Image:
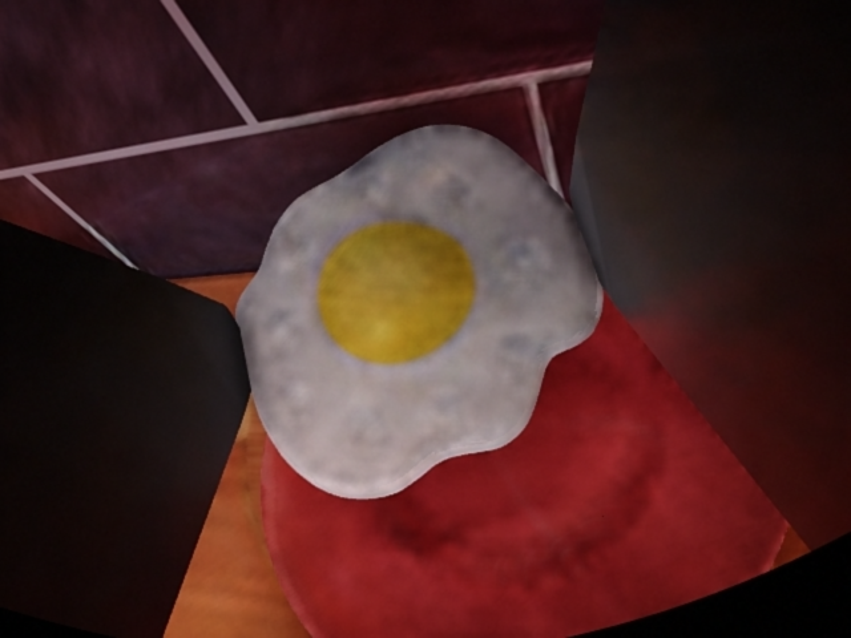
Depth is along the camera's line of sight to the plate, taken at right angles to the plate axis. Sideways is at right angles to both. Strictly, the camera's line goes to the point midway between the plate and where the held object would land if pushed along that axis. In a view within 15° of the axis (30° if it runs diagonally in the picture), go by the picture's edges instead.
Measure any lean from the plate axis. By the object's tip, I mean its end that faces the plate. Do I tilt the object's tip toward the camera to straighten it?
Yes.
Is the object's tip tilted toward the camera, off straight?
No.
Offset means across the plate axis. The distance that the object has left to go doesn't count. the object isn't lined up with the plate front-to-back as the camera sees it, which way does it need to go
forward, toward the camera
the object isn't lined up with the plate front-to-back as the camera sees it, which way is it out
back, away from the camera
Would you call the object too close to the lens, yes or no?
No
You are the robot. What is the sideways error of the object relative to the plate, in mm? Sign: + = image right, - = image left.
-3.9 mm
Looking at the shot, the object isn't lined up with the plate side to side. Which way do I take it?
Right
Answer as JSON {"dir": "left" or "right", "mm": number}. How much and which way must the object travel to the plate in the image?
{"dir": "right", "mm": 3.9}
